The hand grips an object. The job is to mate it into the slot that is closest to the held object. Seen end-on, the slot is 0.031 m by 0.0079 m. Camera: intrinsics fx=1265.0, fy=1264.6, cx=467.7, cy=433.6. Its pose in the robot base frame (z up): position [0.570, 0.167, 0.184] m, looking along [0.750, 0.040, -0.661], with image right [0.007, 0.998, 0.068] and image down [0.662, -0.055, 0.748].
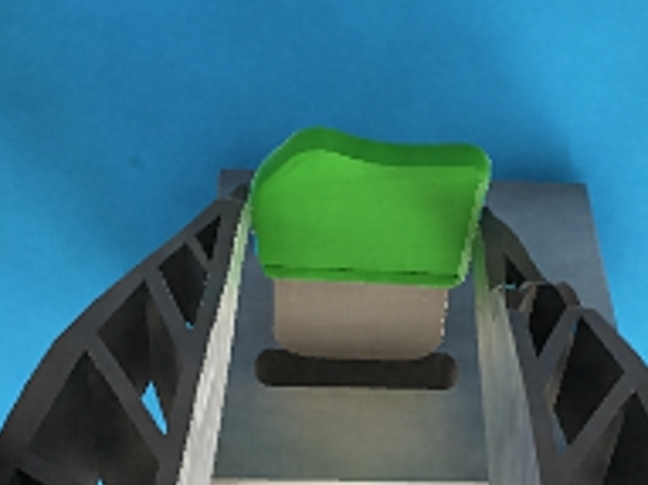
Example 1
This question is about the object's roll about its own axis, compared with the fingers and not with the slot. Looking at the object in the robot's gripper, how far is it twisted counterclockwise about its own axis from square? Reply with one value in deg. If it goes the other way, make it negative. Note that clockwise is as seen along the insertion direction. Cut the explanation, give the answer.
0

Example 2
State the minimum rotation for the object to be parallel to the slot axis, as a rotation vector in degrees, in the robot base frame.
[-1, -12, 0]

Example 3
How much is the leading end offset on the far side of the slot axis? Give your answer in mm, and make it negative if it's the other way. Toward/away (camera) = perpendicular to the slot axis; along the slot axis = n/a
+1.8

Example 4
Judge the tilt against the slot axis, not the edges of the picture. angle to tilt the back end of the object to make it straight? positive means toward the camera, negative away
-13°

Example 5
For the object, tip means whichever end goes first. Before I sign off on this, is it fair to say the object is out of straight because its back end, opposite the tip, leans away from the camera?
No

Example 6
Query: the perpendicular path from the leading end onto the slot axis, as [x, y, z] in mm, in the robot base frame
[0.0, 0.1, 1.8]

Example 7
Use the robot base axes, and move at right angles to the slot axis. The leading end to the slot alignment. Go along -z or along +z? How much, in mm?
1.8 mm +z

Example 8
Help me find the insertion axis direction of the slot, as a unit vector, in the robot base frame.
[0.99, -0.11, 0.00]

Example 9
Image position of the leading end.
[356, 358]

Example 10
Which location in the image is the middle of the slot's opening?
[357, 369]

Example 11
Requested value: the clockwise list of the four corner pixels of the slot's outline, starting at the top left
[255, 348], [457, 353], [460, 390], [252, 385]

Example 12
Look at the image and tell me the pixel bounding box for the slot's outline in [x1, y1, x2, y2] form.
[252, 348, 460, 390]

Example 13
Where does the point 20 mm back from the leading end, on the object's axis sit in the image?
[362, 280]

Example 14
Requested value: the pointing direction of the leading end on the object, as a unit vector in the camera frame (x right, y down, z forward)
[-0.11, 0.49, 0.87]

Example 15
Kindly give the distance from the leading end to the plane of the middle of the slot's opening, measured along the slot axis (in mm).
0.5

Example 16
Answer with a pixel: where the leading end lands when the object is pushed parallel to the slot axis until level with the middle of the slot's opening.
[356, 360]
